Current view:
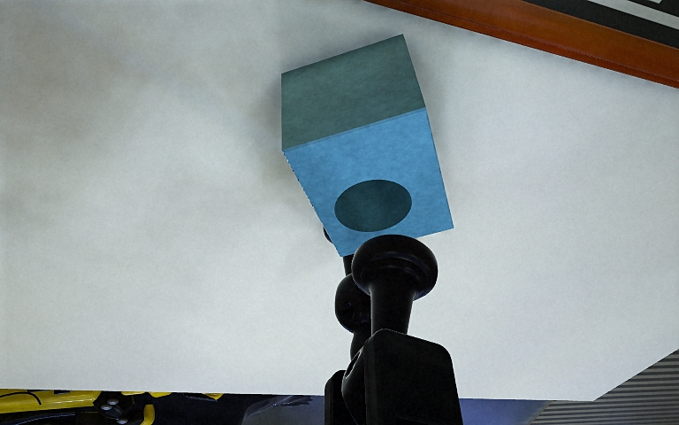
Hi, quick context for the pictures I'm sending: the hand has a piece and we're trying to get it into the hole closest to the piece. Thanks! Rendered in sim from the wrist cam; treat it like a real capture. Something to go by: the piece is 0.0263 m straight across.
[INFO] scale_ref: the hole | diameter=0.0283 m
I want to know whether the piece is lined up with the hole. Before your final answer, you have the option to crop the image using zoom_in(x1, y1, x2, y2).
zoom_in(250, 100, 550, 400)
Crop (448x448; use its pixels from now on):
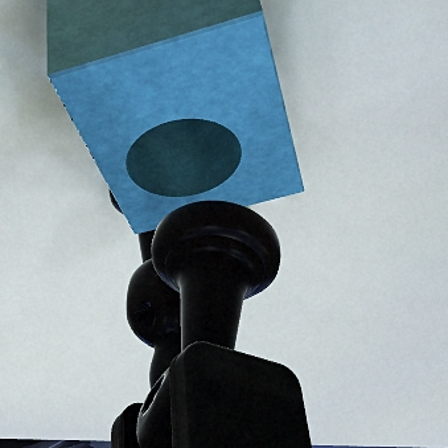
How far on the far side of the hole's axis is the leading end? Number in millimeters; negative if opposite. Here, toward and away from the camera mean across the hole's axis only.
-9
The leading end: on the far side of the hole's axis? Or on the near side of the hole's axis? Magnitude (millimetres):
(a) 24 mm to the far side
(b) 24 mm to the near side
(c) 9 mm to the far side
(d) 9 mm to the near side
d
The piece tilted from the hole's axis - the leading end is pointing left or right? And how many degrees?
right, 11°
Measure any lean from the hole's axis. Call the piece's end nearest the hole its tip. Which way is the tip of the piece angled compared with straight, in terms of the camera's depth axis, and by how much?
Away from the camera, 8°
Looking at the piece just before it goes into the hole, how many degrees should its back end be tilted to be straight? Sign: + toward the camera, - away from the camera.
-8°
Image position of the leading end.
[216, 242]
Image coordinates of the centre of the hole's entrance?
[183, 160]
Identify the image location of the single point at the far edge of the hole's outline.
[190, 195]
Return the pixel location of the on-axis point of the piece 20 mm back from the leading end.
[209, 321]
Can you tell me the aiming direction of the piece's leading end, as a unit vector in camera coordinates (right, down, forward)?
[0.14, -0.67, 0.73]
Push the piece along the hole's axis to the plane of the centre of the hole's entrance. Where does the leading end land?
[196, 133]
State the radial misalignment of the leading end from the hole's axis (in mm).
9 mm
